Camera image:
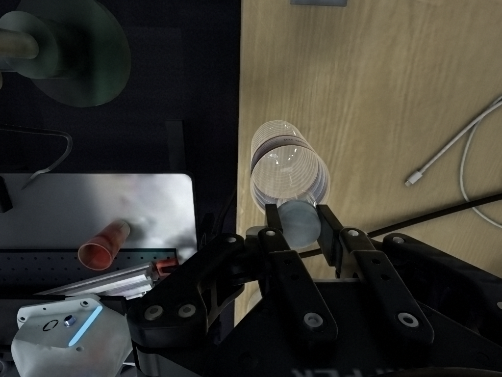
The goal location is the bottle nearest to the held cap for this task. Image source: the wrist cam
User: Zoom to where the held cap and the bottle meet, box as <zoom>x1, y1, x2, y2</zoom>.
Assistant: <zoom>230, 170, 330, 270</zoom>
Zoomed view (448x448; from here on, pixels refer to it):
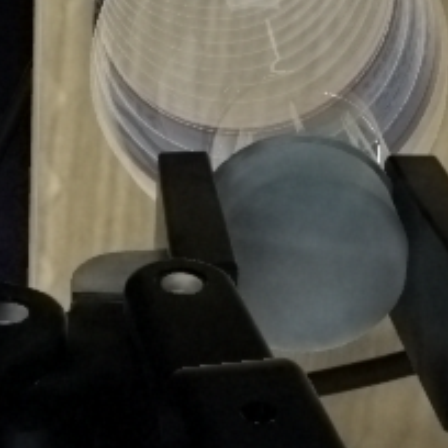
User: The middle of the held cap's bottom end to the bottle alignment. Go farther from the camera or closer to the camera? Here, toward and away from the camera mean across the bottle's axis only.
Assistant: closer
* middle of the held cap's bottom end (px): (294, 225)
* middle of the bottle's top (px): (310, 195)
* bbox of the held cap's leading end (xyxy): [192, 131, 398, 312]
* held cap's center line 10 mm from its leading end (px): (306, 262)
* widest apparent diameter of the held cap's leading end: 208 px
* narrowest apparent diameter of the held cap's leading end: 179 px
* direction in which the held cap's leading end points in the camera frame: [0.00, -0.39, 0.92]
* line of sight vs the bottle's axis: 30°
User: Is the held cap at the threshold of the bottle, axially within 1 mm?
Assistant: no
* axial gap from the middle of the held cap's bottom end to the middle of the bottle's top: 3.0 mm
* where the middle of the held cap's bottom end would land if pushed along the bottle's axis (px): (291, 214)
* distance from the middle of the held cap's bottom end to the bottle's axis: 3.9 mm
